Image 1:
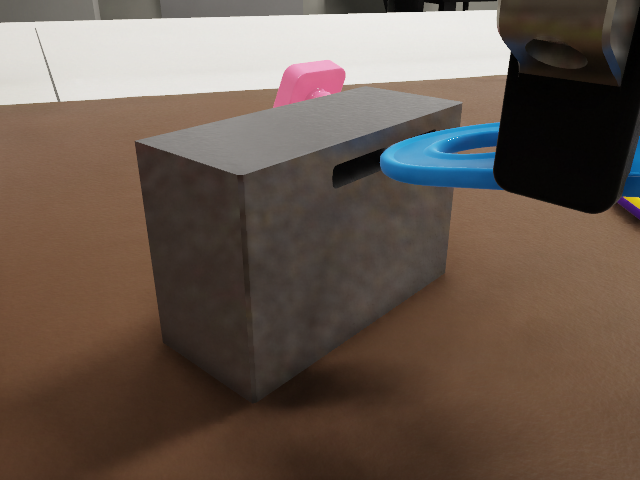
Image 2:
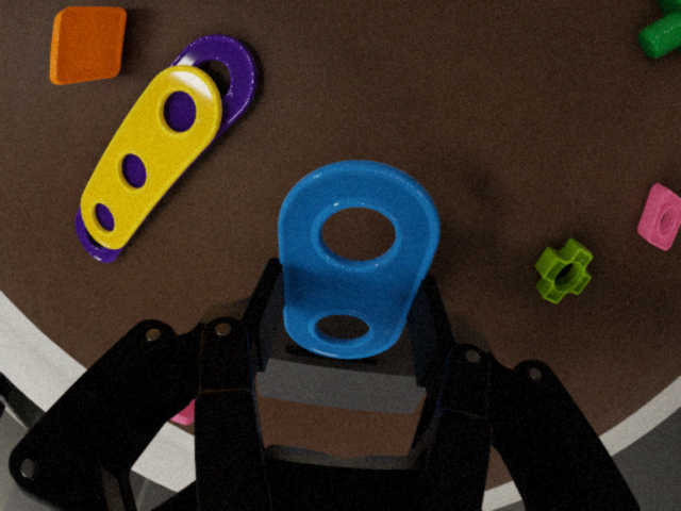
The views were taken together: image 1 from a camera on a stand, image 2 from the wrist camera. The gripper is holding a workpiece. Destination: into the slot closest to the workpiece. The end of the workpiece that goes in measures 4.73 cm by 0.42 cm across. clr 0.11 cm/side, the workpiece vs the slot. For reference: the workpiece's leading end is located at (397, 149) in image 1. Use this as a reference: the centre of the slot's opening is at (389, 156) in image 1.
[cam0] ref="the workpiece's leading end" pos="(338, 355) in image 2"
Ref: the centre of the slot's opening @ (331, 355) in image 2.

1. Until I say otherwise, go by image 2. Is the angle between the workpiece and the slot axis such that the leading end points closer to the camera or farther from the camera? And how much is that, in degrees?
farther, 11°

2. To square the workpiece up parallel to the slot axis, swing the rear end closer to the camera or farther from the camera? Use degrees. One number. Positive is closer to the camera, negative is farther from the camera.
-11

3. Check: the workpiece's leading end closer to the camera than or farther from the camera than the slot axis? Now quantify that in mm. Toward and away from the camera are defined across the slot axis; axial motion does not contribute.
closer, 3.6 mm

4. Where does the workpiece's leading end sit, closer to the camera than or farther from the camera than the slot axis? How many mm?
closer, 3.6 mm

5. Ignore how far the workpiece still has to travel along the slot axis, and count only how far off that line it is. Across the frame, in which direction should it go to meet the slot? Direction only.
left
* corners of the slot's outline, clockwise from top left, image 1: (332, 166), (437, 128), (435, 148), (332, 190)
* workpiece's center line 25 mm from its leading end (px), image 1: (483, 149)
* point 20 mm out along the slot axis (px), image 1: (452, 171)
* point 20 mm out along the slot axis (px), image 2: (335, 329)
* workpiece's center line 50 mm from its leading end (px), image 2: (348, 293)
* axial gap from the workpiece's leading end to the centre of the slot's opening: 4.8 mm
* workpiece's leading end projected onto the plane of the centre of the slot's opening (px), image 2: (336, 361)
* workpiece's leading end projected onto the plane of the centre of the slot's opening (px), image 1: (383, 145)

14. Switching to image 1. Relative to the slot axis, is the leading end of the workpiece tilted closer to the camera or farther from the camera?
farther

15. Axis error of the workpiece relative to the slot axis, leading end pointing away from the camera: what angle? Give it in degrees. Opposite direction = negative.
3

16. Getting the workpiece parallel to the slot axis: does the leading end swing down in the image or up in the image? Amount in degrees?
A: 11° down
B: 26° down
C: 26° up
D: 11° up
D

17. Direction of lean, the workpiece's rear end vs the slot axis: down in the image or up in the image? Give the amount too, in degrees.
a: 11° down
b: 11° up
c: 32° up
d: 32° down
b
